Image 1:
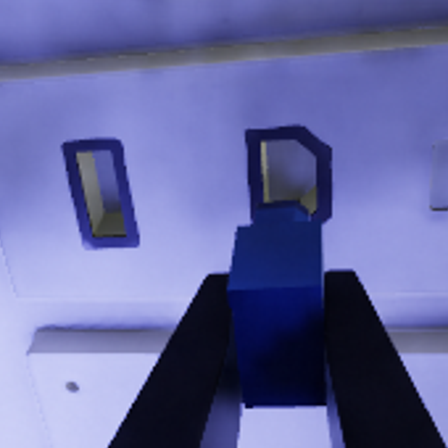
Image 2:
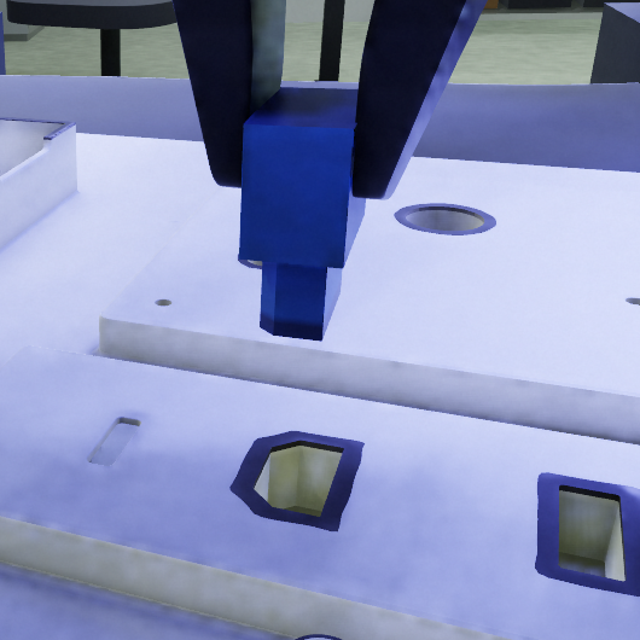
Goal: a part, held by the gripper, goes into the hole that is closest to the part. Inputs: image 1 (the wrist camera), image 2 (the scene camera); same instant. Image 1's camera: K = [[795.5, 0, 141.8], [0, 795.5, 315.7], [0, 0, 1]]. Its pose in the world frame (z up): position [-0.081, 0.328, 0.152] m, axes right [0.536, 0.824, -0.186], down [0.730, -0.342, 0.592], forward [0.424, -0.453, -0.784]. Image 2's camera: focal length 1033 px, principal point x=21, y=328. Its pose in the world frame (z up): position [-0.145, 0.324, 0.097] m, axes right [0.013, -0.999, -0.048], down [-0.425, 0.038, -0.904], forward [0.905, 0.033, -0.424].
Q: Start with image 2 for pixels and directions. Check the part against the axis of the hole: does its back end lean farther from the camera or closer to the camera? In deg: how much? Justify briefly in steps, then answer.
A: If it were straight, the part would be seen about 66° from end-on
It's seen about 67° from end-on
Its back end leans 67 - 66 = 1° farther from the camera, so its leading end points closer to the camera
So: farther, 1°

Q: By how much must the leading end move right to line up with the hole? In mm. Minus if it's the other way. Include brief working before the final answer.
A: Leading end at x=300, y=312, hole at x=296, y=473
Gap along the axis ≈ 26.3 mm
Pushed straight in, it lands at x=287, y=483
Its miss has a component of 8.5 px left
Scale that way ≈ 7.36 px/mm
Offset = 8.5 / 7.36 = 1.2 mm
So: 1.2

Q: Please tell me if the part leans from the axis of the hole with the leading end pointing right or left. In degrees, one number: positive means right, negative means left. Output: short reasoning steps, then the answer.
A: Leading end at x=300, y=312
20 mm back along its center line: x=309, y=160
If it were straight, that would be at x=311, y=161
The difference has a component of 1.7 px left
At about 8.56 px/mm, that's 1.7 / 8.56 = 0.2 mm
Its back end leans asin(0.2 / 20) = 1° that way, so its leading end points right
So: 1

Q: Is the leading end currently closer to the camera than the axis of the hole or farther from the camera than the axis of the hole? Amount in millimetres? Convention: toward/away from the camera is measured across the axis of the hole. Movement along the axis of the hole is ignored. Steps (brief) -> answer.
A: Image 2: leading end at x=300, y=312, hole at x=296, y=473
Image 1: leading end at x=286, y=245, hole at x=289, y=185
Let g be the gap along the axis, d the offset away from image 2's camera, and s the offset to the right in image 2
s ≈ -1.2 mm
In image 2 it looks 20.7 mm out along the axis: 0.84 g + 0.54 d = 20.7
In image 1 it looks 9.5 mm out along the axis: 0.46 g + 0.85 d + 0.25 s = 9.5
Solving: g = 26.4 mm, d = -2.8 mm
So: closer, 2.8 mm
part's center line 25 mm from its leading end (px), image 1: x=280, y=343
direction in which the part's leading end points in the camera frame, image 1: [0.17, -0.60, 0.78]
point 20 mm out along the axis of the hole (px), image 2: x=306, y=347
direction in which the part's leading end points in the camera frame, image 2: [0.05, 0.91, 0.41]
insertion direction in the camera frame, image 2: [0.05, 0.90, 0.42]
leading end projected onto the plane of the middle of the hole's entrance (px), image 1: x=292, y=171

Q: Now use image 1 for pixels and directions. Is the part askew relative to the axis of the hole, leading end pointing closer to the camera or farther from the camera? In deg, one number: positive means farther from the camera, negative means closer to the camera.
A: -1

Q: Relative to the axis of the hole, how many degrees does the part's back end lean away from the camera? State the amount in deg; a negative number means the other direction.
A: 1

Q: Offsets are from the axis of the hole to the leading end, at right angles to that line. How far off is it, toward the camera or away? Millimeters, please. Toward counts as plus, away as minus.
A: +2.9 mm

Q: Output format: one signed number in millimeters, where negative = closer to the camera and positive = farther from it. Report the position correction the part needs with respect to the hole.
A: 2.9
